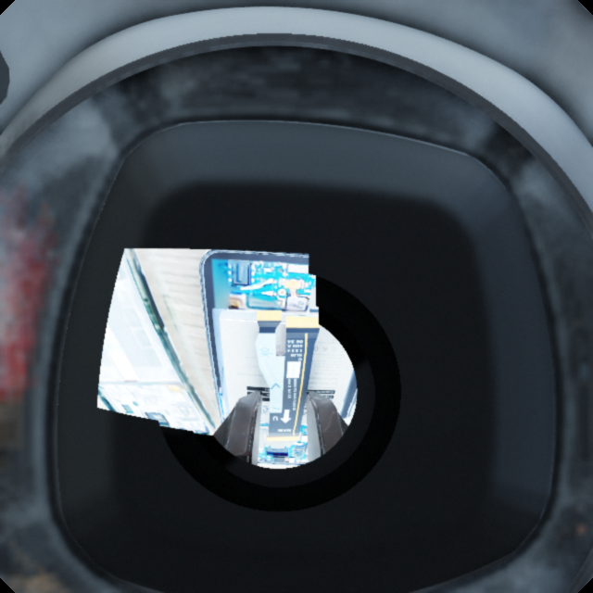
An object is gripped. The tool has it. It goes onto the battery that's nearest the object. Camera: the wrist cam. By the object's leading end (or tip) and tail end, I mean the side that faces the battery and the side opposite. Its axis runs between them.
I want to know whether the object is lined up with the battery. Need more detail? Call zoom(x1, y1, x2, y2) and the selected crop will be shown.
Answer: zoom(150, 260, 410, 520)
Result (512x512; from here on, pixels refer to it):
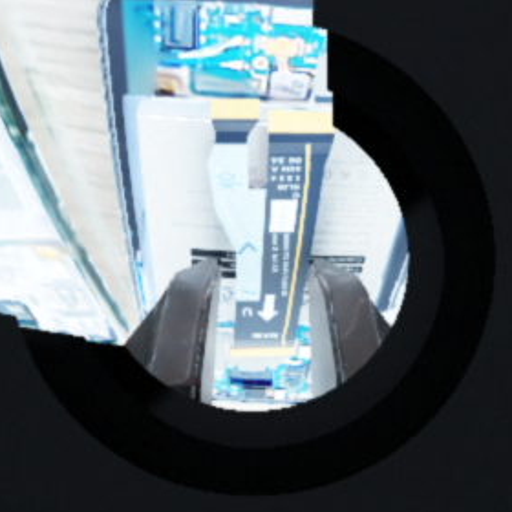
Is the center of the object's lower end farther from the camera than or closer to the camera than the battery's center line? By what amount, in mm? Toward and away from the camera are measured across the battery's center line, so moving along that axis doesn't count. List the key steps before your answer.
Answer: Leading end at (271, 259), battery at (271, 238)
Gap along the axis ≈ 2.8 mm
Pushed straight on, it lands at (271, 250)
Its miss has a component of 12.0 px farther from the camera
Scale that way ≈ 2.72 px/mm
Offset = 12.0 / 2.72 = 4.4 mm
=> farther, 4.4 mm
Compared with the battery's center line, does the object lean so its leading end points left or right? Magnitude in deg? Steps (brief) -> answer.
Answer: Leading end at (271, 259)
10 mm back along its center line: (272, 292)
If it were straight, that would be at (271, 292)
The difference has a component of 1.1 px right
At about 4.41 px/mm, that's 1.1 / 4.41 = 0.2 mm
Its tail end leans asin(0.2 / 10) = 1° that way, so its leading end points left
=> left, 1°
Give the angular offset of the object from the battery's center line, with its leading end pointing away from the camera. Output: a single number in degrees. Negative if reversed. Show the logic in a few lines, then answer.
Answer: If it were straight, the object would be seen about 50° from end-on
It's seen about 50° from end-on
Its tail end leans 50 - 50 = 0°
=> 0
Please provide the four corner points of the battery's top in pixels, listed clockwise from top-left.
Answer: (132, 112), (426, 127), (370, 320), (159, 312)
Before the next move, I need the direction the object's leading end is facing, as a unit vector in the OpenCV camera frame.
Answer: [-0.04, -0.51, 0.86]
